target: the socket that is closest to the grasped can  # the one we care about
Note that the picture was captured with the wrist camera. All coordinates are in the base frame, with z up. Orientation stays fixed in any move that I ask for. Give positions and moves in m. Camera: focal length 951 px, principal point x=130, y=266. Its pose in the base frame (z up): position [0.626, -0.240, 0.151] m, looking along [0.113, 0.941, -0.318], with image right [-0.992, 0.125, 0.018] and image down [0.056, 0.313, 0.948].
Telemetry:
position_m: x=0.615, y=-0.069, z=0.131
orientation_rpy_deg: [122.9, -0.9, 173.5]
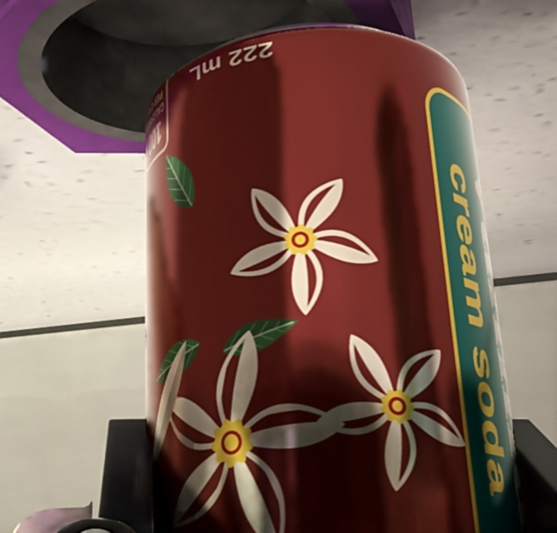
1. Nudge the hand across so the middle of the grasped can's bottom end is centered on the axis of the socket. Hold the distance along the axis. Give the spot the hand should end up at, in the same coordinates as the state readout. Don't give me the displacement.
x=0.636, y=-0.061, z=0.131
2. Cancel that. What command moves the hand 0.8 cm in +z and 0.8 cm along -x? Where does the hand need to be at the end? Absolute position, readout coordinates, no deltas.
x=0.607, y=-0.069, z=0.139
